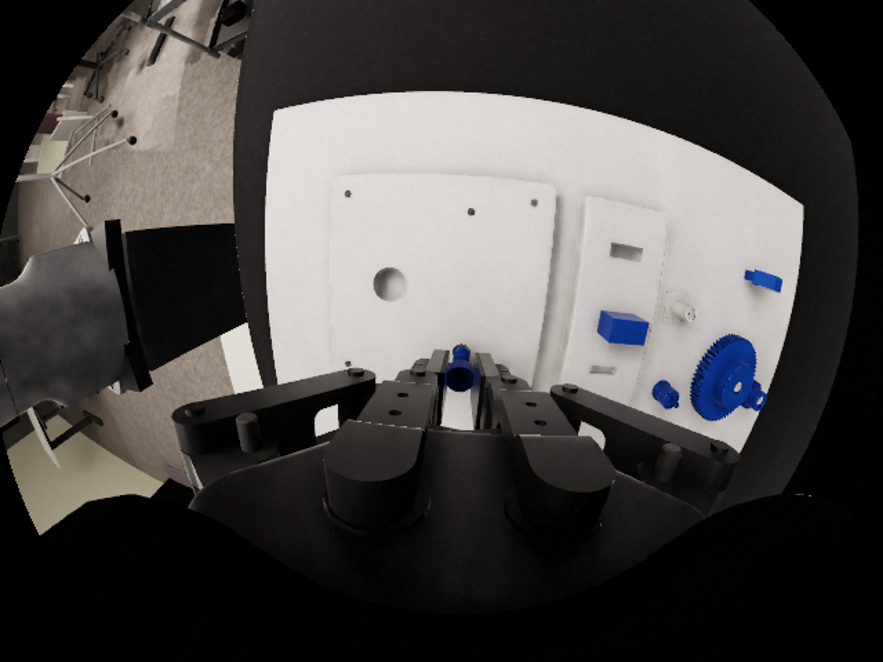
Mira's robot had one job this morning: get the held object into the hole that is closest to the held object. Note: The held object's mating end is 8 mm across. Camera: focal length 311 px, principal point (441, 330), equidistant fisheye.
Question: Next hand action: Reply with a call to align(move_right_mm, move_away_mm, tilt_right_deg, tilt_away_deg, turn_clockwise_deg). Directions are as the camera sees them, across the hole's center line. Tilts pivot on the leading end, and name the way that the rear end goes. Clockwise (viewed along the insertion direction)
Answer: align(-0.1, -0.4, -1, -2, 0)
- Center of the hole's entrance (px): (461, 352)
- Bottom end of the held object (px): (461, 353)
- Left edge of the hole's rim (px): (452, 351)
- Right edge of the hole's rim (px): (470, 353)
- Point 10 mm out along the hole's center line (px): (460, 360)
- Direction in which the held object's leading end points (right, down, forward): [0.08, -0.33, 0.94]
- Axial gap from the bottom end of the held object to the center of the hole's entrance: 0.8 mm
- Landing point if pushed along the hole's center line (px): (461, 353)
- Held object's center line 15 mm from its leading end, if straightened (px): (460, 365)
